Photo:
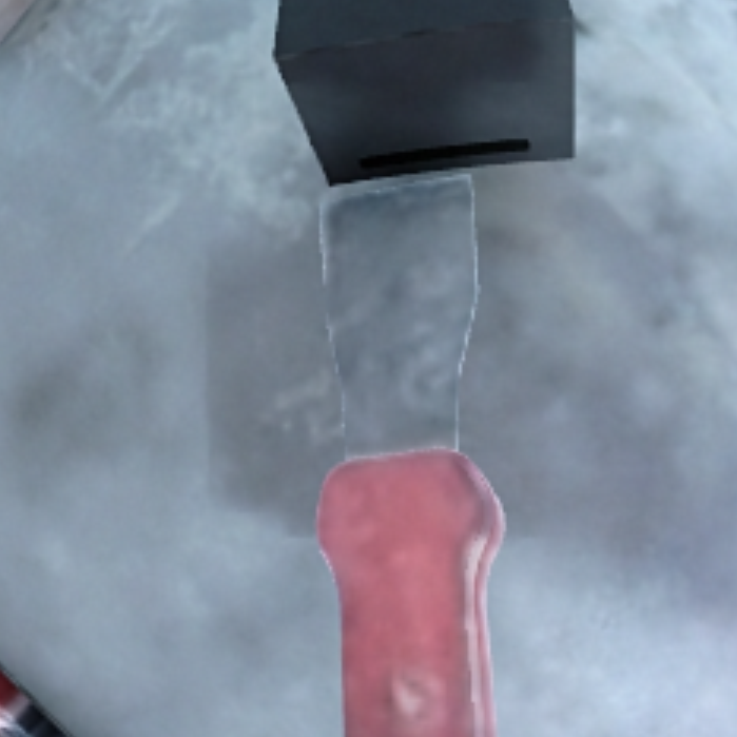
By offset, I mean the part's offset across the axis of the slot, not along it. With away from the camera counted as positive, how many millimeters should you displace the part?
-5.8 mm
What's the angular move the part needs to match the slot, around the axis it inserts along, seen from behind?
6.5 degrees clockwise
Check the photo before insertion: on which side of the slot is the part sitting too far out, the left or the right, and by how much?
The left, 9.6 mm
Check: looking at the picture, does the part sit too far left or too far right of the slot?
Too far left
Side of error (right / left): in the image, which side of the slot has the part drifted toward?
Left
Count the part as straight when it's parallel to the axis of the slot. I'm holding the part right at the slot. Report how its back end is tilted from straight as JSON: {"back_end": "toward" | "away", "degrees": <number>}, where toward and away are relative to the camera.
{"back_end": "away", "degrees": 2.5}
